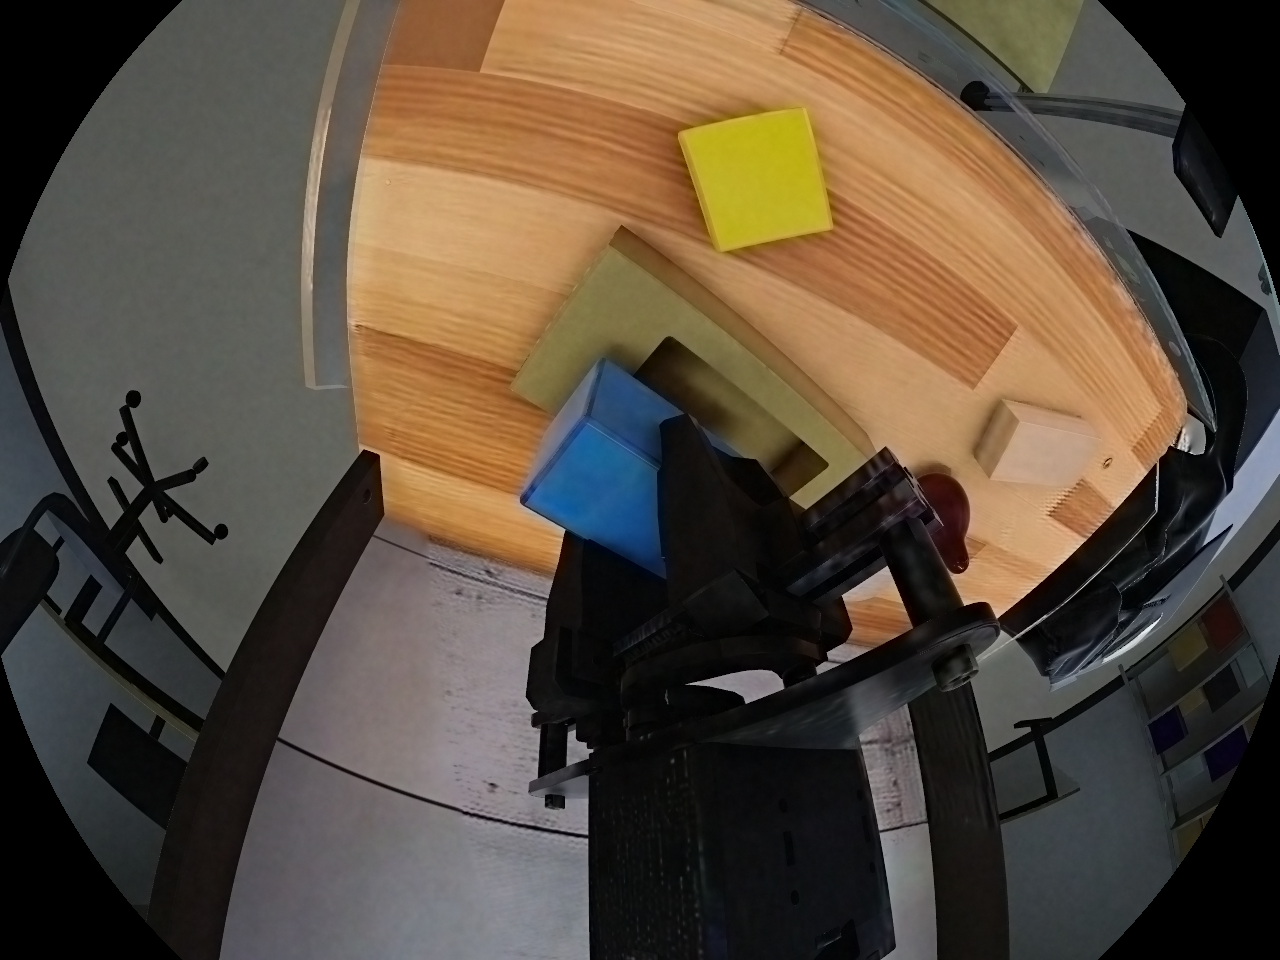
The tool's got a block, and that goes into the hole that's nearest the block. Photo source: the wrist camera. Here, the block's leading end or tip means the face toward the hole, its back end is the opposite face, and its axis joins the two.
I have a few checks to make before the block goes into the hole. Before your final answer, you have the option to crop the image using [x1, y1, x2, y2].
[420, 80, 1000, 660]
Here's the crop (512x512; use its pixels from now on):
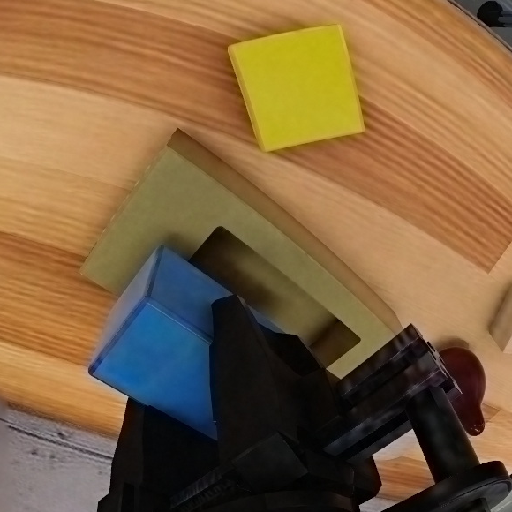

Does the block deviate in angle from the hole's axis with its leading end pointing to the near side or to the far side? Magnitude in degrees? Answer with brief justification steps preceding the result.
If it were straight, the block would be seen about 38° from end-on
It's seen about 36° from end-on
Its back end leans 38 - 36 = 2° to the near side, so its leading end points to the far side
So: Far side, 2°

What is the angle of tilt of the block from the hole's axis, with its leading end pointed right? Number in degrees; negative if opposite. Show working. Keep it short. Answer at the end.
Leading end at (216, 332)
10 mm back along its center line: (215, 353)
If it were straight, that would be at (215, 354)
The difference has a component of 0.5 px right
At about 3.52 px/mm, that's 0.5 / 3.52 = 0.1 mm
Its back end leans asin(0.1 / 10) = 1° that way, so its leading end points left
So: -1

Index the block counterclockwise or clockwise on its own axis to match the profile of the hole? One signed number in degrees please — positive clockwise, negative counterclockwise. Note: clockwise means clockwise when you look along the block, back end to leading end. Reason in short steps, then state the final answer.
Across its leading end, its midline runs from (132, 277) to (286, 379)
Matched to the hole, that would run from (132, 278) to (286, 379)
So it's rolled about 0°
So: 0
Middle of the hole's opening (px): (266, 318)
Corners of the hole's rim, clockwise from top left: (219, 224), (363, 340), (298, 389), (156, 297)
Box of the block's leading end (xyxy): [108, 241, 317, 402]
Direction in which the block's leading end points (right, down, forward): [0.06, -0.63, 0.77]
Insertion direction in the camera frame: [0.07, -0.66, 0.75]
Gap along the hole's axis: 8.3 mm
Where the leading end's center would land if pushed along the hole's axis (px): (217, 316)
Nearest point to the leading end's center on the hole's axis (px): (268, 335)
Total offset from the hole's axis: 15.7 mm
